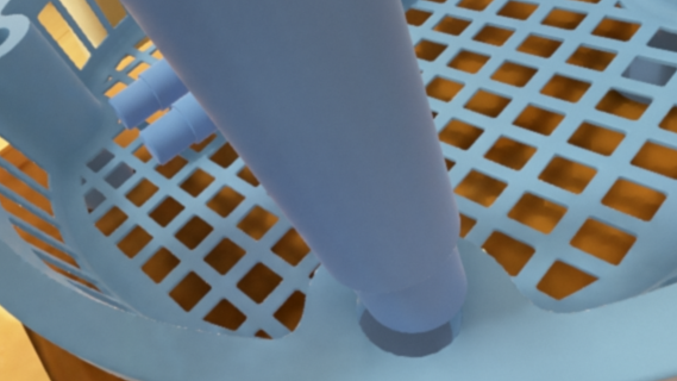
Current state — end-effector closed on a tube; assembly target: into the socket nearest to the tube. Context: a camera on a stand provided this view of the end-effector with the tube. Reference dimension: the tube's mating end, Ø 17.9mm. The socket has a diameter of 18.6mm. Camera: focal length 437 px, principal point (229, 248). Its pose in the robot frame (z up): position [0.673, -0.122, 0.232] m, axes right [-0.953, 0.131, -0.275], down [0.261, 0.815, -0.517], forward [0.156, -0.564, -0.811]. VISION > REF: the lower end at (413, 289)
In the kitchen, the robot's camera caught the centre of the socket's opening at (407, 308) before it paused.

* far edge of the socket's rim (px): (413, 266)
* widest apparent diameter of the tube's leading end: 103 px
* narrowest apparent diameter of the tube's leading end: 86 px
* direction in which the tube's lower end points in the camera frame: [0.52, 0.51, 0.69]
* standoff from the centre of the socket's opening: 3.3 mm
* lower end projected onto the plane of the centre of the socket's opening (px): (412, 297)

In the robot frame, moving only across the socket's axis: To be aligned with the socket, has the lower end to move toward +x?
yes

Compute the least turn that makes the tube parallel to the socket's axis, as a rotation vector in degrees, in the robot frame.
[-5, -15, 0]

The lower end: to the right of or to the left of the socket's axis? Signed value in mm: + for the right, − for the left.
0.7

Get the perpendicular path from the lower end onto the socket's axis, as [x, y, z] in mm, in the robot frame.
[1.8, 2.0, 0.0]
